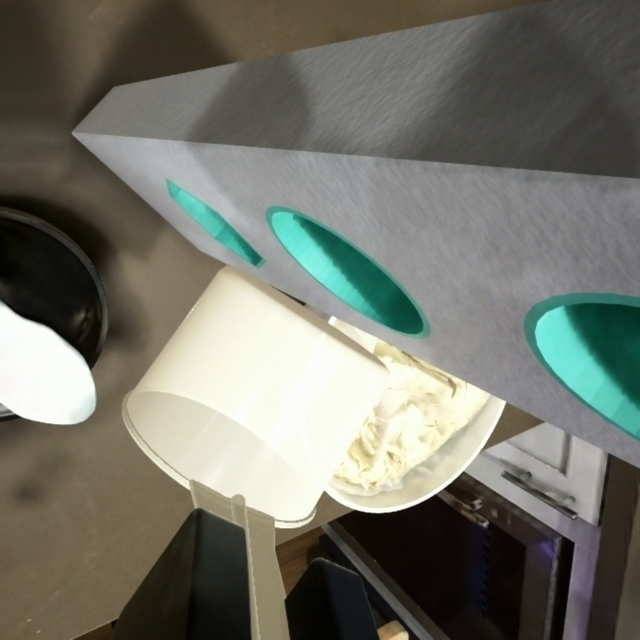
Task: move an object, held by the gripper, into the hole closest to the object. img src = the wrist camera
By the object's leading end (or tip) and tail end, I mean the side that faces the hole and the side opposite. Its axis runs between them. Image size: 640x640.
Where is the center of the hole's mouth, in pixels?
(345, 276)

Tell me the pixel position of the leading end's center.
(311, 315)

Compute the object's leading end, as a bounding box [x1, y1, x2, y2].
[226, 262, 393, 370]

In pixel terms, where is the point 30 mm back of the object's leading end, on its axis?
(238, 426)

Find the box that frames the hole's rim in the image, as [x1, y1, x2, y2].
[272, 212, 423, 334]

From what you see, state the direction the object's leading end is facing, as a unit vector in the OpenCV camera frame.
[0.55, -0.84, -0.05]

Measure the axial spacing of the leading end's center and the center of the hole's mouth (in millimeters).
15.0 mm

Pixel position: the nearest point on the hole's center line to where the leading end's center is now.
(308, 323)

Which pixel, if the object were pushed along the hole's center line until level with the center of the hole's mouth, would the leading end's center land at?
(351, 264)

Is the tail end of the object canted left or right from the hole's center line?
Right

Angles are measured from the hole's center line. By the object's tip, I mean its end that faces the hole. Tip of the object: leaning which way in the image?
Left

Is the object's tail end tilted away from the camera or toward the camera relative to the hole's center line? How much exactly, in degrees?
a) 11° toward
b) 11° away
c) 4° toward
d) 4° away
b

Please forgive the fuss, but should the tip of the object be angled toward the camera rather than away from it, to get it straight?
No

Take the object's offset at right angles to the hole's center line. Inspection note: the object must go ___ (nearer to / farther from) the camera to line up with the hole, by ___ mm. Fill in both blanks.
Farther from, 12.5 mm
